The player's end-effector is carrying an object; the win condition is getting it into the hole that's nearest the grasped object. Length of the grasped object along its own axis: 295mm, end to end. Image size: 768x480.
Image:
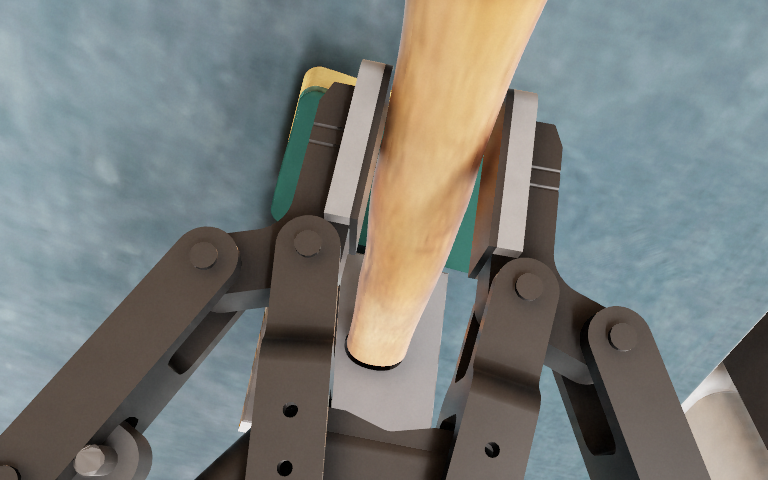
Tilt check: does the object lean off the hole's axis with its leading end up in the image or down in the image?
Down
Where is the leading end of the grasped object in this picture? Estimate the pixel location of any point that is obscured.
(376, 345)
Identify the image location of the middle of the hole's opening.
(374, 348)
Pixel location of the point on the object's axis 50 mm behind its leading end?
(385, 313)
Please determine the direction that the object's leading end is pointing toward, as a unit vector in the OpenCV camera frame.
[-0.08, 0.41, 0.91]
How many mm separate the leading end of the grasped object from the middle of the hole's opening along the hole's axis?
5.0 mm
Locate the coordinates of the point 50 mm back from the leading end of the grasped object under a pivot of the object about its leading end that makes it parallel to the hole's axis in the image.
(404, 319)
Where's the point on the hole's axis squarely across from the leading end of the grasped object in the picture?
(377, 345)
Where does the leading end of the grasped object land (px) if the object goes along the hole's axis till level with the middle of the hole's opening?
(374, 347)
